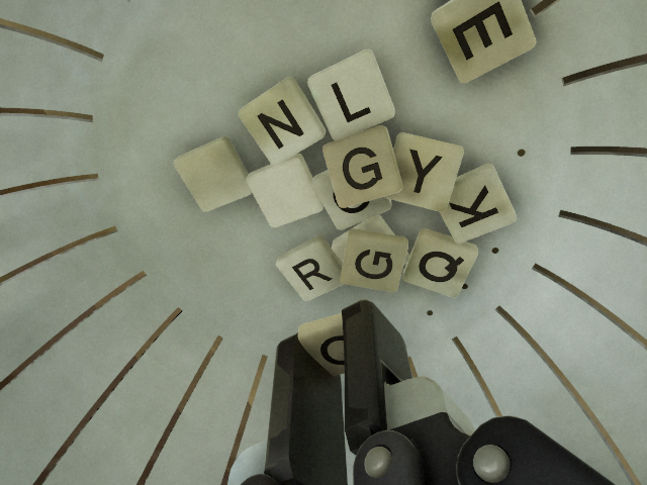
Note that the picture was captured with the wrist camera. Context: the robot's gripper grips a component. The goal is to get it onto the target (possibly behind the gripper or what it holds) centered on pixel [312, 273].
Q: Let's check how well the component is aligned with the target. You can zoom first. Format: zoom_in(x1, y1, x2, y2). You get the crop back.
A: zoom_in(240, 140, 520, 420)
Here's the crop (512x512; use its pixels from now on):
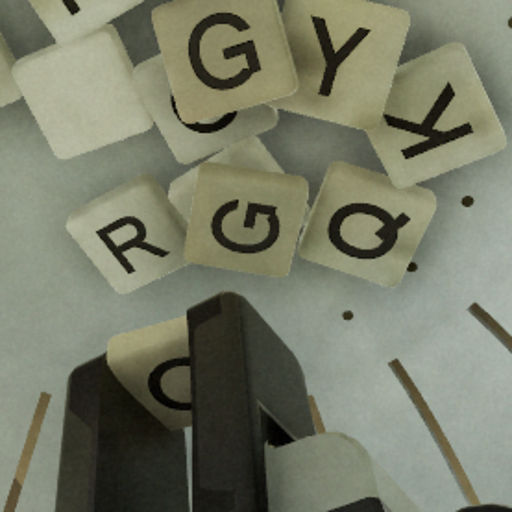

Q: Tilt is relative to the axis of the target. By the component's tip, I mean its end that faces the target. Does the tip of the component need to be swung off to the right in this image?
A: Yes.

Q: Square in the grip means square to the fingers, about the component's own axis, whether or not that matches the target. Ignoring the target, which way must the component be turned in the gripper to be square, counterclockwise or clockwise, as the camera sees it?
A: It must be turned counterclockwise in the gripper.

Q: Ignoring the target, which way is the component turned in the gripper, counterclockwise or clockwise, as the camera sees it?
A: It's turned clockwise in the gripper.

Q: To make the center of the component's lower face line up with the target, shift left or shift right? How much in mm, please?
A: 12.5 mm left

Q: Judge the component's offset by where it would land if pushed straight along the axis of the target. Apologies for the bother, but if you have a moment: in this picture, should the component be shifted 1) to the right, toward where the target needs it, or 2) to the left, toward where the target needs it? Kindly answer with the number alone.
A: 2

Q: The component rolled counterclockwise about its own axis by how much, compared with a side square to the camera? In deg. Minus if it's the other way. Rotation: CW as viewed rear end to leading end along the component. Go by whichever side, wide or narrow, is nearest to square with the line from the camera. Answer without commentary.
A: +18.8

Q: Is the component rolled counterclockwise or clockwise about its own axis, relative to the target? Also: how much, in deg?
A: 12.1 degrees clockwise

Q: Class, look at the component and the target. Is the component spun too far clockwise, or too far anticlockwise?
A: clockwise

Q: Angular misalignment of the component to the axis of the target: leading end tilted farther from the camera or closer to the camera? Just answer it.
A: Closer

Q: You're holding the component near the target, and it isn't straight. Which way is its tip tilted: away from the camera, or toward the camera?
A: toward
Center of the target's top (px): (132, 242)
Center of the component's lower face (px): (186, 361)
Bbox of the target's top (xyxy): [61, 180, 203, 299]
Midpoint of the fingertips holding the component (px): (187, 364)
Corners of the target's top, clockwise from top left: (61, 225), (146, 180), (203, 259), (119, 299)
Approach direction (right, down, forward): [0.12, -0.49, 0.87]
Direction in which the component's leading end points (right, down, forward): [0.00, -0.57, 0.82]
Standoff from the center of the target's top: 28.8 mm
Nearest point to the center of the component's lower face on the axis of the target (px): (105, 346)
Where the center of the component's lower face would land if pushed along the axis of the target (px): (199, 254)
